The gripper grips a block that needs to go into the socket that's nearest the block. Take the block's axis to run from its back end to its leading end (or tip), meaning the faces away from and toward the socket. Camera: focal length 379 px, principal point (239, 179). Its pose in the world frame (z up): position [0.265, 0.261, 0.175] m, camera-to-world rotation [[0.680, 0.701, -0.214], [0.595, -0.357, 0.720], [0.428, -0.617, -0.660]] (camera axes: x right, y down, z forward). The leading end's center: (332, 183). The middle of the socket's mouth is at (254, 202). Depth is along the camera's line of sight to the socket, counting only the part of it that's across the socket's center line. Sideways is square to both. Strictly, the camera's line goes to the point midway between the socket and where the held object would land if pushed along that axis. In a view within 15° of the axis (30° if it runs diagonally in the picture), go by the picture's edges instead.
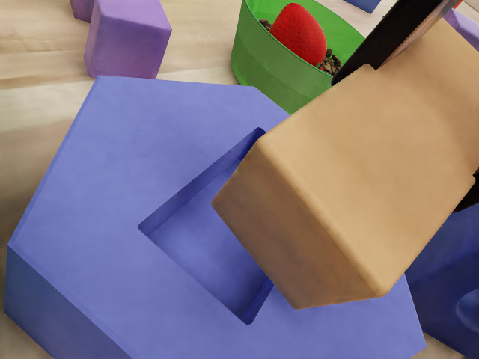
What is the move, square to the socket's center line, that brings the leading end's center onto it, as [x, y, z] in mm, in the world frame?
[-14.9, -5.4, 0.0]

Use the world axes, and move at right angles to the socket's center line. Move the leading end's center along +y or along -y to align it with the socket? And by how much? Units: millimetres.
-y, 5.4 mm

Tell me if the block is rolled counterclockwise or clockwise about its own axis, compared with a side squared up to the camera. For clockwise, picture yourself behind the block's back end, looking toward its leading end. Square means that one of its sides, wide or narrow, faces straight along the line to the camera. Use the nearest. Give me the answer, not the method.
Counterclockwise

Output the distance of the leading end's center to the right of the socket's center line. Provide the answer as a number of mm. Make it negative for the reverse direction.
15.5

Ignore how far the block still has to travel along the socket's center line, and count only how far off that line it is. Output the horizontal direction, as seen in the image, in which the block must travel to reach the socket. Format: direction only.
left

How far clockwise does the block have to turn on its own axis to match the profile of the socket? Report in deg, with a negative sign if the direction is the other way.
-9

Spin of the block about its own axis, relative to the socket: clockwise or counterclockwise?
Clockwise

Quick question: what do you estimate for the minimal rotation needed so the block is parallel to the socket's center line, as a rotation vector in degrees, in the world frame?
[-19, -8, 0]

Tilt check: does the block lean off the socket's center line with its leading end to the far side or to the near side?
Far side
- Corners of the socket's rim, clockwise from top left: (134, 227), (258, 125), (333, 185), (249, 327)
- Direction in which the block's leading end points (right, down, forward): [-0.29, 0.37, 0.88]
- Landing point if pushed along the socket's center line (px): (290, 225)
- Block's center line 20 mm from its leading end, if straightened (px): (372, 140)
